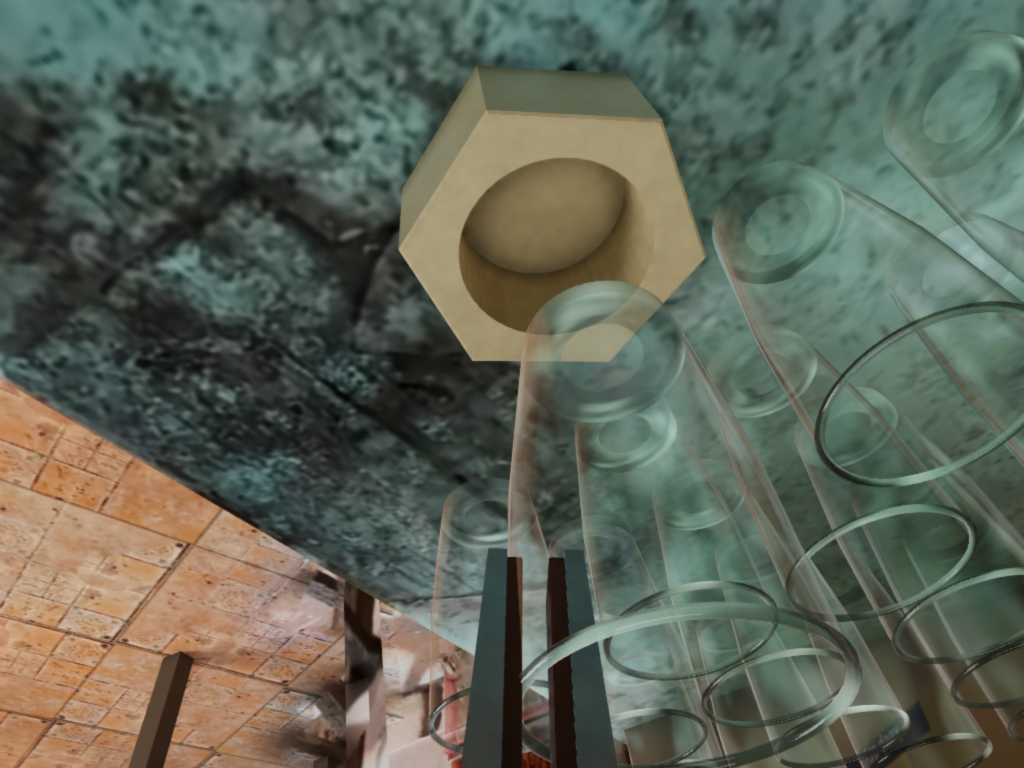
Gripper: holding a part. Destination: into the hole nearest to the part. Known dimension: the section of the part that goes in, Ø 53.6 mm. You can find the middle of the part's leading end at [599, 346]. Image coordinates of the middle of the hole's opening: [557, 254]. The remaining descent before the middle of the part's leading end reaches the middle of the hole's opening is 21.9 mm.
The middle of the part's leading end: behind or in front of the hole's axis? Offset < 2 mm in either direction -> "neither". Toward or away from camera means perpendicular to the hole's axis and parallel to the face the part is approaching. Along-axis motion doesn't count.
behind
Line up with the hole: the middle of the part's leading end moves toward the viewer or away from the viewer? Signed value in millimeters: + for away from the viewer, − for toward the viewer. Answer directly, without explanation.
-21.3
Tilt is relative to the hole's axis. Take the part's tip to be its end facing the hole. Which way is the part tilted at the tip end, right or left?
Right
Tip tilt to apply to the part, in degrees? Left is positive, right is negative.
+3°
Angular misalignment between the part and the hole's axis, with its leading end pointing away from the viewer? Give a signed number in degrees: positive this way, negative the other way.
+1
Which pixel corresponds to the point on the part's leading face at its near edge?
[579, 283]
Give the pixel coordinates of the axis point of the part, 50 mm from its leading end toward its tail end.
[628, 470]
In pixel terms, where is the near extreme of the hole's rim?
[527, 164]
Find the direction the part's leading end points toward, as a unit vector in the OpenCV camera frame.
[-0.04, -0.63, 0.77]
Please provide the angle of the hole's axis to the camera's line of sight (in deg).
30°
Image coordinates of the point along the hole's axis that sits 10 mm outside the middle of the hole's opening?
[562, 271]
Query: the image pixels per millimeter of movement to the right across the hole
3.3
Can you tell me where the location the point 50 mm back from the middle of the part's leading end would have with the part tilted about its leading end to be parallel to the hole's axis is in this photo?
[640, 470]
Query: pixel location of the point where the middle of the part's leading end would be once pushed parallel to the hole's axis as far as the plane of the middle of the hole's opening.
[585, 306]
